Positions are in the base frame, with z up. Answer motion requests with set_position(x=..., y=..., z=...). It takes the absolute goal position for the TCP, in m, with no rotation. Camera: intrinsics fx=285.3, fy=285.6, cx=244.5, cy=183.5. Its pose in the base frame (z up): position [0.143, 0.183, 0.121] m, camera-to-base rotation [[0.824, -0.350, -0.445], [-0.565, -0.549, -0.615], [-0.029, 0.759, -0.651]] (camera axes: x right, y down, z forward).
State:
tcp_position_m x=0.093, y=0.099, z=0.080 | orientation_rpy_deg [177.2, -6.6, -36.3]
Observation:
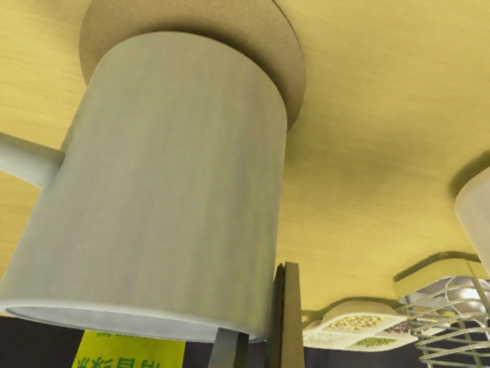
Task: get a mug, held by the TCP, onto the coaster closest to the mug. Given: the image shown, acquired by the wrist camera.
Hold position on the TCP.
set_position(x=0.093, y=0.099, z=0.080)
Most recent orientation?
[177.2, -6.6, -36.3]
